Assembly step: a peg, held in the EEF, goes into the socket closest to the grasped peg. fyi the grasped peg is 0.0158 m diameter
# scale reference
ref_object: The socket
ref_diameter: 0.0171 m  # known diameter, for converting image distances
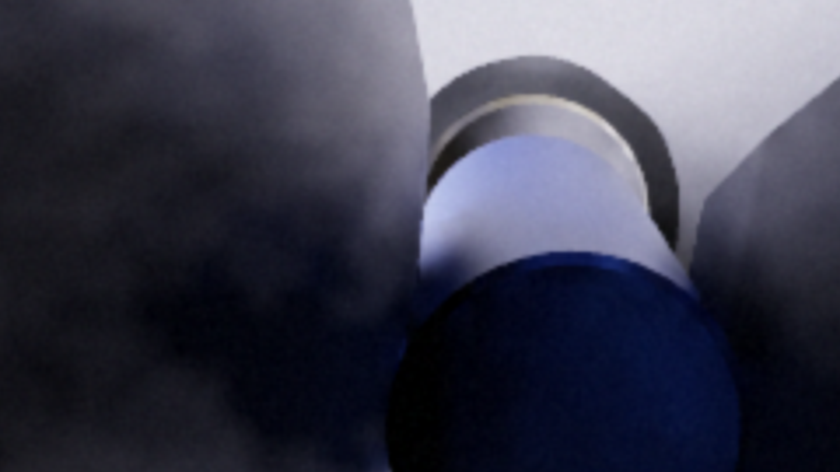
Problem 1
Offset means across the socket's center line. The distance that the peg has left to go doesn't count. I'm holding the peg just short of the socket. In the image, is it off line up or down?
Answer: down

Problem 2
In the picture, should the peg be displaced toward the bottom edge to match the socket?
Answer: No

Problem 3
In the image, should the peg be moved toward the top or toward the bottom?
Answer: Top

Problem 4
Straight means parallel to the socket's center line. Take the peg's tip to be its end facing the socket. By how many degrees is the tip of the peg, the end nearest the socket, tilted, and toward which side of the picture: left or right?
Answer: 3° to the left

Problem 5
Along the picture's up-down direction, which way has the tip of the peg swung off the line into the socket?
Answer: Upward
